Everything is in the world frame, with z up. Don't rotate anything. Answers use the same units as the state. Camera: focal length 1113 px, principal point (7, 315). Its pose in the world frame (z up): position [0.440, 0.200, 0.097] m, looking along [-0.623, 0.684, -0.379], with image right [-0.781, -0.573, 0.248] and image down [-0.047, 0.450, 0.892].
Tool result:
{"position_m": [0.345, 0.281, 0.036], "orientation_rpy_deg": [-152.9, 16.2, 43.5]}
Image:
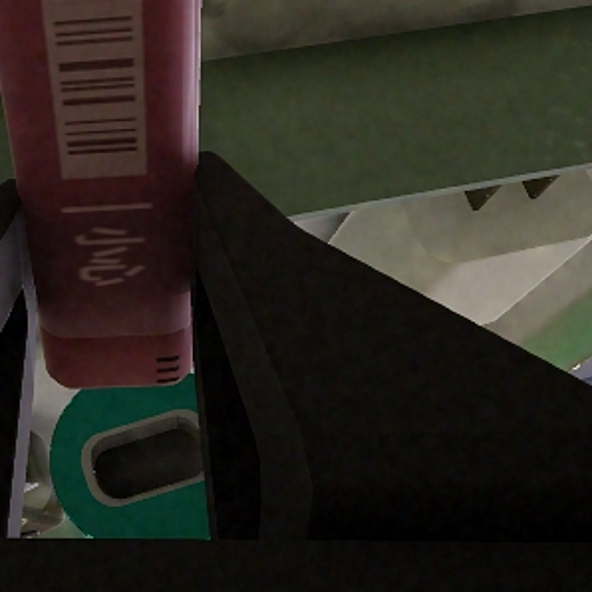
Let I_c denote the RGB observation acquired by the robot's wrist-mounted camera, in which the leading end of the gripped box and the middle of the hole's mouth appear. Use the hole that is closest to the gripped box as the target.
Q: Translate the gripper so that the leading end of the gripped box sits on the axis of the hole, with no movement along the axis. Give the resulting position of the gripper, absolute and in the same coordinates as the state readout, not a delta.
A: [0.342, 0.278, 0.031]
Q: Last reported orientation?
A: [-152.9, 16.2, 43.5]
